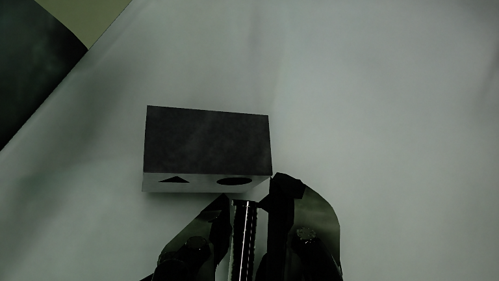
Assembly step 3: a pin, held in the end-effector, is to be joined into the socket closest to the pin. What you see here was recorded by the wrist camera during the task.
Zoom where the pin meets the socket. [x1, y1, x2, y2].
[150, 111, 320, 281]
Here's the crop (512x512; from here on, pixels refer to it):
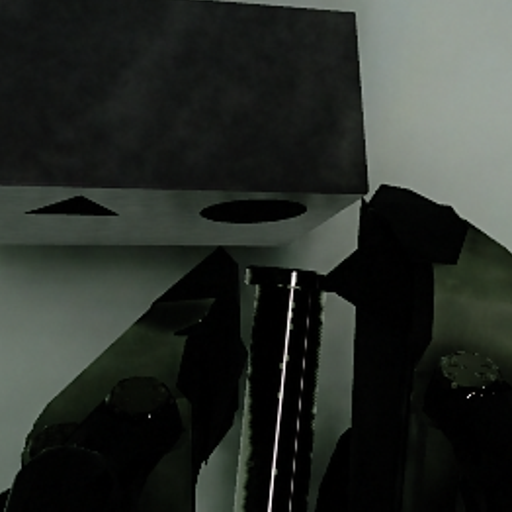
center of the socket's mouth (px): (253, 211)
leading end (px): (293, 270)
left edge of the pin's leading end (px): (246, 265)
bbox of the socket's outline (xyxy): [200, 199, 306, 223]
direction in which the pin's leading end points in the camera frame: [0.09, -0.97, 0.20]
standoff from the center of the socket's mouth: 9.9 mm
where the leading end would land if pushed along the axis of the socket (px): (290, 212)
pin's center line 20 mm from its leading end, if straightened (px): (299, 393)

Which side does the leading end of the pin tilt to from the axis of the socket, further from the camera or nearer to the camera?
nearer

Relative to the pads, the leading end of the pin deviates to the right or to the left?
right

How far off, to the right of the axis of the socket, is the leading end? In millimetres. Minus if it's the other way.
6.3

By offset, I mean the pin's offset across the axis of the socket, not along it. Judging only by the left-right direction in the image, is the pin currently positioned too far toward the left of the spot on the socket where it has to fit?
No
